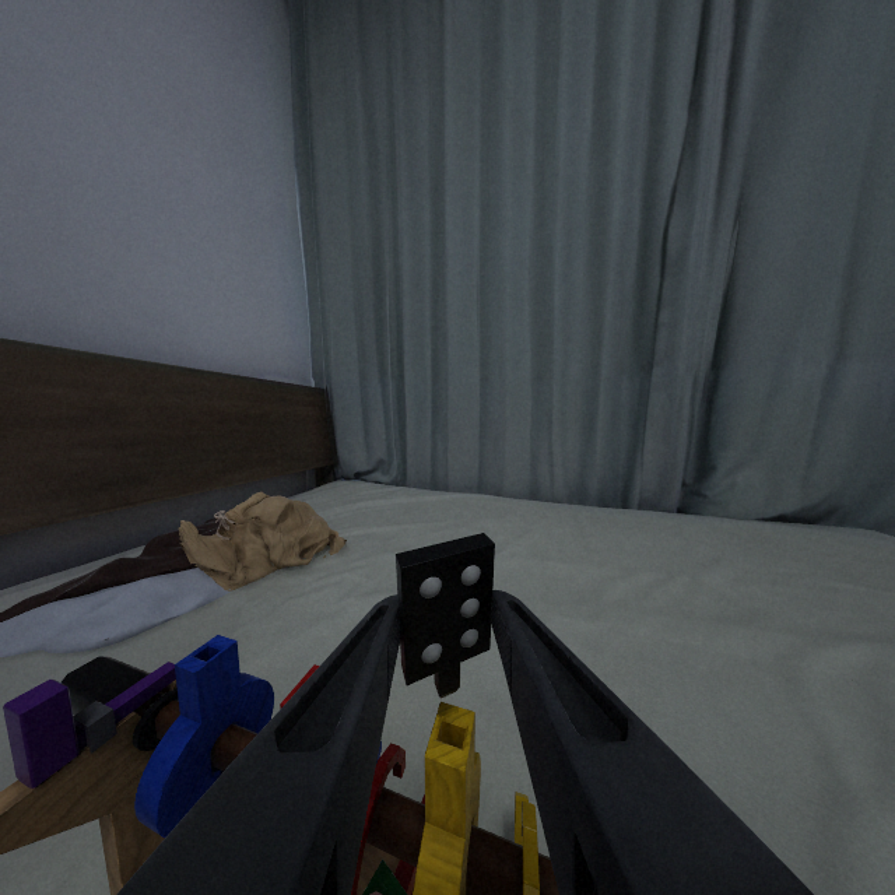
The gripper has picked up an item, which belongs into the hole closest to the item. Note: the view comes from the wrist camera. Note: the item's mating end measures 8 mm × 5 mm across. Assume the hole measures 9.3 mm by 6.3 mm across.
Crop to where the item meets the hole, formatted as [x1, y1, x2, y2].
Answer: [350, 590, 540, 780]
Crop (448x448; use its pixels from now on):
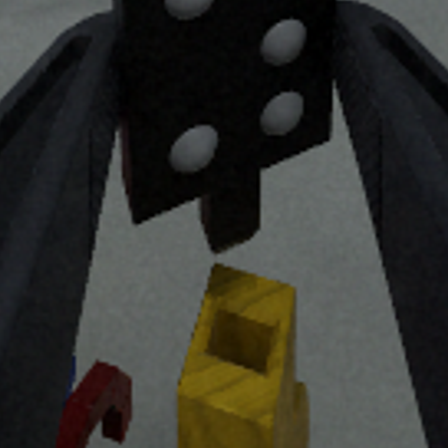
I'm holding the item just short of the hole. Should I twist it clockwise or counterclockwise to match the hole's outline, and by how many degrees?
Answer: Clockwise, 38 degrees.
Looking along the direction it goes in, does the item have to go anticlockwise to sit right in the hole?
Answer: No
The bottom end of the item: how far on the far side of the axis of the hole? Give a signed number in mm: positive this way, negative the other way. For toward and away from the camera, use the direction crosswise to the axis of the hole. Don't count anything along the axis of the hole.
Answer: 0
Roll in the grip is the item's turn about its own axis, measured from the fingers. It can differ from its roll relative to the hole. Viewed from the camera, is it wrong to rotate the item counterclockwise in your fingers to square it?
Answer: Yes
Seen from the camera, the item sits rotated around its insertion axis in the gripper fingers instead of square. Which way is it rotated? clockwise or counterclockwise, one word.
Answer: counterclockwise
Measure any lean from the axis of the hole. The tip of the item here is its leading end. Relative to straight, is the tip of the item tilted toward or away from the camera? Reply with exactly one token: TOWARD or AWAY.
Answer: AWAY
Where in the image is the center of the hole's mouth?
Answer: (240, 334)
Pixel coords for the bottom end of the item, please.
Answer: (229, 237)
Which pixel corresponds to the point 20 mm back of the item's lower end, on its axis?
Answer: (229, 130)
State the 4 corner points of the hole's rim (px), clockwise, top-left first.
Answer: (215, 298), (277, 318), (267, 373), (201, 350)
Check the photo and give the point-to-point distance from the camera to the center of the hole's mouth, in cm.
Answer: 13.8 cm
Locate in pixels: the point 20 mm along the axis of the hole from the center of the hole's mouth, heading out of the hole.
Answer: (239, 214)
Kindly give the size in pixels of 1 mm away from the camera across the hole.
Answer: 7.8
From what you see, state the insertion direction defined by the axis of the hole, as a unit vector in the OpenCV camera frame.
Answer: [0.00, 1.00, 0.10]
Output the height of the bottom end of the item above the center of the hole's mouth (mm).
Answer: 16 mm
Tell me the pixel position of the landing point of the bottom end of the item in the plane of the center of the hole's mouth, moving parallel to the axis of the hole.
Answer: (230, 331)
